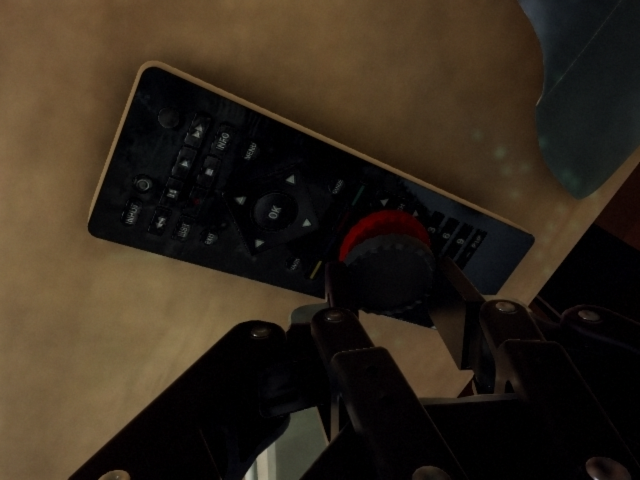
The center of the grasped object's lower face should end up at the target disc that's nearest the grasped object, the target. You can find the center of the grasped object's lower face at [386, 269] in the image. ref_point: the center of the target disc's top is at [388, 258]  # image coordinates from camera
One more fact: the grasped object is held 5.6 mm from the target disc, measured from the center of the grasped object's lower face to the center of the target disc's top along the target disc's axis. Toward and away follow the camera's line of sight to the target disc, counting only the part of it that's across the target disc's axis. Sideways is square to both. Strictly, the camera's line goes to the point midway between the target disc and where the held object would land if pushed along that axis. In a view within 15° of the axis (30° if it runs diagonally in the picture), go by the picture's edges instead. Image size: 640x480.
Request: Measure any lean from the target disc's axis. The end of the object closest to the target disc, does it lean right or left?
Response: It leans right.
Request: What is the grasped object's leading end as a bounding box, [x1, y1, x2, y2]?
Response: [339, 232, 434, 302]
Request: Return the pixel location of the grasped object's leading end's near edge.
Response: [363, 239]
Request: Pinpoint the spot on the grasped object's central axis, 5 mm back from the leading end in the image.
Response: [389, 279]
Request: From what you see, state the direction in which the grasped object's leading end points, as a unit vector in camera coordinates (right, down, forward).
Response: [-0.06, -0.63, 0.77]
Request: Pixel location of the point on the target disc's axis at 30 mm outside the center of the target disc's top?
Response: [427, 309]
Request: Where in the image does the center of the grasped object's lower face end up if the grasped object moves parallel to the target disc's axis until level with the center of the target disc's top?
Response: [380, 261]
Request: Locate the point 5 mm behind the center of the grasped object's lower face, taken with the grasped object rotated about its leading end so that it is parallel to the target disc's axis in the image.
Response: [392, 277]
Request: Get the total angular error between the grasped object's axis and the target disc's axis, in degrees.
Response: 16 degrees
